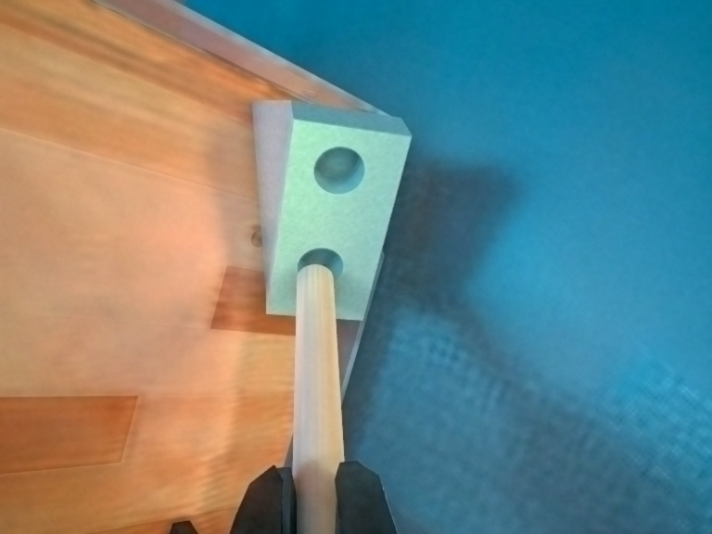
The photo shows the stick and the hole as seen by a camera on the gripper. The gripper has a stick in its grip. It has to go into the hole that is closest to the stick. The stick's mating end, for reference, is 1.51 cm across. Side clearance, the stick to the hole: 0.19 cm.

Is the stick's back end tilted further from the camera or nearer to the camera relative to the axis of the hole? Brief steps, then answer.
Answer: If it were straight, the stick would be seen about 36° from end-on
It's seen about 40° from end-on
Its back end leans 40 - 36 = 4° further from the camera, so its leading end points nearer to the camera
=> further

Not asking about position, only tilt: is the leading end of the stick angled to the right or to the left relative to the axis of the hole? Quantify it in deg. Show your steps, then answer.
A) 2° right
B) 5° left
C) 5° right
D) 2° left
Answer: Leading end at (315, 278)
50 mm back along its center line: (315, 371)
If it were straight, that would be at (326, 363)
The difference has a component of 11.8 px to the left
At about 2.96 px/mm, that's 11.8 / 2.96 = 4.0 mm
Its back end leans asin(4.0 / 50) = 5° that way, so its leading end points to the right
=> C

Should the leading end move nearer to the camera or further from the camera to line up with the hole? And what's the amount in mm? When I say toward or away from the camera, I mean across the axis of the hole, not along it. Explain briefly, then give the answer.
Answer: Leading end at (315, 278), hole at (320, 267)
Gap along the axis ≈ 1.8 mm
Pushed straight in, it lands at (314, 275)
Its miss has a component of 7.4 px further from the camera
Scale that way ≈ 1.97 px/mm
Offset = 7.4 / 1.97 = 3.8 mm
=> nearer, 3.8 mm
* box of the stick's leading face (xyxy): [296, 263, 333, 291]
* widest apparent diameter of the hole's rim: 46 px
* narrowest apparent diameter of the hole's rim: 37 px
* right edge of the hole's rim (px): (343, 264)
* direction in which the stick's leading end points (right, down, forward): [-0.06, -0.62, 0.78]
